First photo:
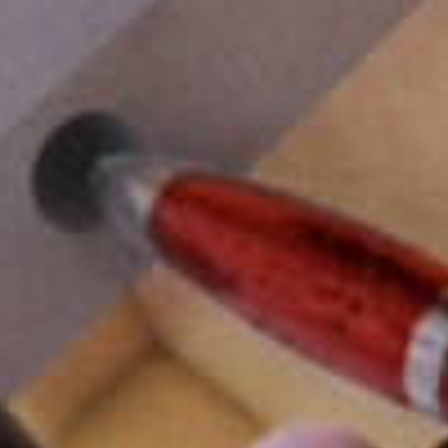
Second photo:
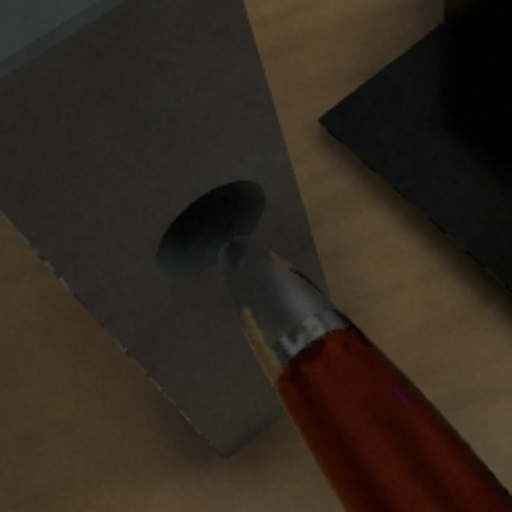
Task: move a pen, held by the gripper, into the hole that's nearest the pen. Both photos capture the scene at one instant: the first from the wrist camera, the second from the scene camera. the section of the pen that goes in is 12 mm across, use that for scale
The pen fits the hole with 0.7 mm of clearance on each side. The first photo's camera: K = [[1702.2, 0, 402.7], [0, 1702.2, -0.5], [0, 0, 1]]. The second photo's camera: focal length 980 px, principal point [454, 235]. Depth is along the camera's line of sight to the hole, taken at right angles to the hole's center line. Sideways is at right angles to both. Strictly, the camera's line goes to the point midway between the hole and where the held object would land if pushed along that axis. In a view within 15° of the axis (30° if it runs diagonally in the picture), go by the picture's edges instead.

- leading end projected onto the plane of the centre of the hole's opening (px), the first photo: [89, 167]
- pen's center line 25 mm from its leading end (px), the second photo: [379, 441]
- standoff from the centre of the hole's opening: 2.7 mm
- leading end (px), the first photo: [103, 173]
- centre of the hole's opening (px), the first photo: [89, 172]
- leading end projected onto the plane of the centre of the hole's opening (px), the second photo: [217, 228]
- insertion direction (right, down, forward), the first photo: [-0.63, -0.16, 0.76]
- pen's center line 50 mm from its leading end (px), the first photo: [434, 338]
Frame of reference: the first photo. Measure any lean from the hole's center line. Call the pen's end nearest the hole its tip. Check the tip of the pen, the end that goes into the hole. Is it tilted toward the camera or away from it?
Toward the camera
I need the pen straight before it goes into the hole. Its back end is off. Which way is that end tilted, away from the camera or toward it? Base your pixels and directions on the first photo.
Away from the camera.
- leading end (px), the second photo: [232, 246]
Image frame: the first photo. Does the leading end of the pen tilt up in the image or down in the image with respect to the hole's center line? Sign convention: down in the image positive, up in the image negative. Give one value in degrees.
-0.4
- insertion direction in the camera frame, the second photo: [-0.67, -0.67, 0.33]
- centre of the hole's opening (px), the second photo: [212, 229]
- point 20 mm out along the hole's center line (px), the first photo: [192, 222]
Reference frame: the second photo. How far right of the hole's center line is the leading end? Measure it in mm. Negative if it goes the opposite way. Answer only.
0.4
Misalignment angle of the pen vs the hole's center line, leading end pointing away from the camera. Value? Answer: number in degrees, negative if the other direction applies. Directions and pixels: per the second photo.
-0.7
